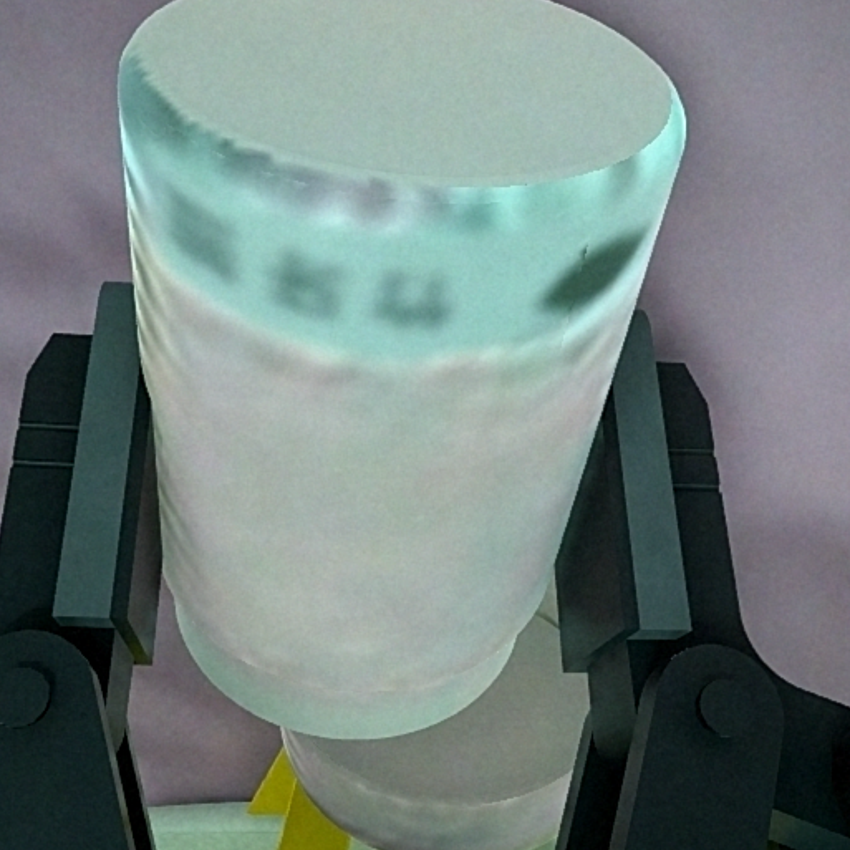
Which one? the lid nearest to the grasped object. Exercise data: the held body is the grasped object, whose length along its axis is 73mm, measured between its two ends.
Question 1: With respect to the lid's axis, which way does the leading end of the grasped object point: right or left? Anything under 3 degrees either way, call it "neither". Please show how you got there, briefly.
Leading end at (349, 586)
50 mm back along its center line: (383, 275)
If it were straight, that would be at (320, 250)
The difference has a component of 63.3 px right
At about 9.57 px/mm, that's 63.3 / 9.57 = 6.6 mm
Its tail end leans asin(6.6 / 50) = 8° that way, so its leading end points left
=> left
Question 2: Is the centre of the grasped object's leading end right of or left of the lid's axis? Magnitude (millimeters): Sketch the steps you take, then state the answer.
Leading end at (349, 586), lid at (448, 650)
Gap along the axis ≈ 12.8 mm
Pushed straight in, it lands at (355, 650)
Its miss has a component of 93.1 px left
Scale that way ≈ 7.03 px/mm
Offset = 93.1 / 7.03 = 13.2 mm
=> left, 13.2 mm
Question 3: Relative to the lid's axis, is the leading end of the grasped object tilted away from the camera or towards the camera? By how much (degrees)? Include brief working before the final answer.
If it were straight, the grasped object would be seen about 45° from end-on
It's seen about 39° from end-on
Its tail end leans 45 - 39 = 6° towards the camera, so its leading end points away from the camera
=> away, 6 degrees
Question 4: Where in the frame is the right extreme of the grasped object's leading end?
(518, 592)
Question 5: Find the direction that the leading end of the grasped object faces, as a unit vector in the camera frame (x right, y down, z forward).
[-0.09, 0.75, 0.66]
